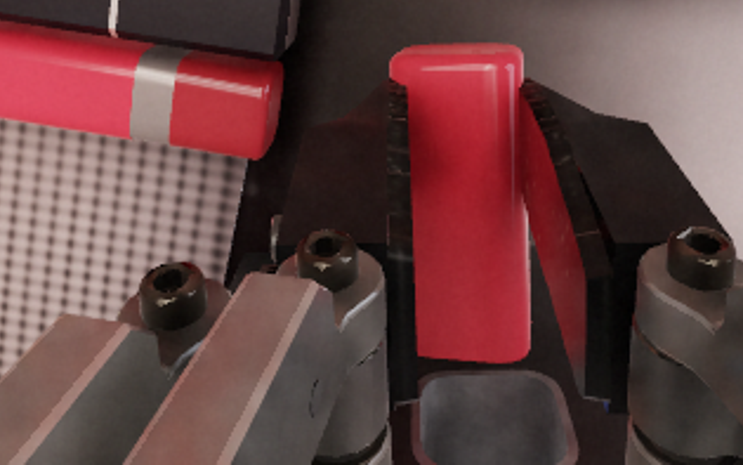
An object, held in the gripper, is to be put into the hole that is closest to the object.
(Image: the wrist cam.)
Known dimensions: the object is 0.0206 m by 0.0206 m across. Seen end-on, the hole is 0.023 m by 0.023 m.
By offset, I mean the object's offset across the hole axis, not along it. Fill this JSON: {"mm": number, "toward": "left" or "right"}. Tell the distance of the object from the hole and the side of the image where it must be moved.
{"mm": 3, "toward": "right"}
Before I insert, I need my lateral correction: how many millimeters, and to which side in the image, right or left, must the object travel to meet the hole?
3 mm, right
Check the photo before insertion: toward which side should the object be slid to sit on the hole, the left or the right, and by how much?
The right, 3 mm
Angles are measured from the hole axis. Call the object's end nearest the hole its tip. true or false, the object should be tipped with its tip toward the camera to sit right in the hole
false
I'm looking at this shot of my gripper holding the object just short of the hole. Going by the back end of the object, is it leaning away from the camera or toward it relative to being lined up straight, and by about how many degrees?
Away from the camera, 5.9°
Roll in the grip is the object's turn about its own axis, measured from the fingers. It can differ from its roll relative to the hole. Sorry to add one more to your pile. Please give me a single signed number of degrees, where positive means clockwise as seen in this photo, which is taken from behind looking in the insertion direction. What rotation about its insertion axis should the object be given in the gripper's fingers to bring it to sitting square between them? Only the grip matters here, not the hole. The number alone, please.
-10.3
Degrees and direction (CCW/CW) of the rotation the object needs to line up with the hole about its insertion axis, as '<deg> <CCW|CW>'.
8.9 CCW
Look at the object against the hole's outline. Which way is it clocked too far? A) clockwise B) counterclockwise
A
